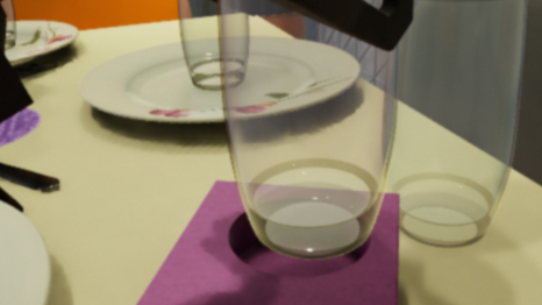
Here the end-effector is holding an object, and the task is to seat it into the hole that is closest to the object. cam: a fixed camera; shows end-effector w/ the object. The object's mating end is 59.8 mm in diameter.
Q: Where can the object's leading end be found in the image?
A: [312, 226]
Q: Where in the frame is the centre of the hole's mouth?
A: [298, 232]
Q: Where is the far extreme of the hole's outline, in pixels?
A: [298, 197]
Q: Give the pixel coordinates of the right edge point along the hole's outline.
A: [370, 232]
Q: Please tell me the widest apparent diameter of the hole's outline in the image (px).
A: 142 px
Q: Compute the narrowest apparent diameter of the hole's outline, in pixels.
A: 79 px
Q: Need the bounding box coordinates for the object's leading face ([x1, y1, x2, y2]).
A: [255, 197, 370, 262]
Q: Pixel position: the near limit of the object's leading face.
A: [313, 262]
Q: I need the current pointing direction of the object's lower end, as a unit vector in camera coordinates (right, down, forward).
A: [0.07, 0.92, 0.39]
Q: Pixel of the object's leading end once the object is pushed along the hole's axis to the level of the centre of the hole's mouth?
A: [312, 234]
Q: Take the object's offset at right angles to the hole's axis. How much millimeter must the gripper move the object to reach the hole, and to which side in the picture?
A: 6 mm to the left
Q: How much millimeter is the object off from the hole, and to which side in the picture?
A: 6 mm to the right
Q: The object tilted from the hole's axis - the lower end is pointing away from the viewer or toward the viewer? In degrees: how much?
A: away, 1°
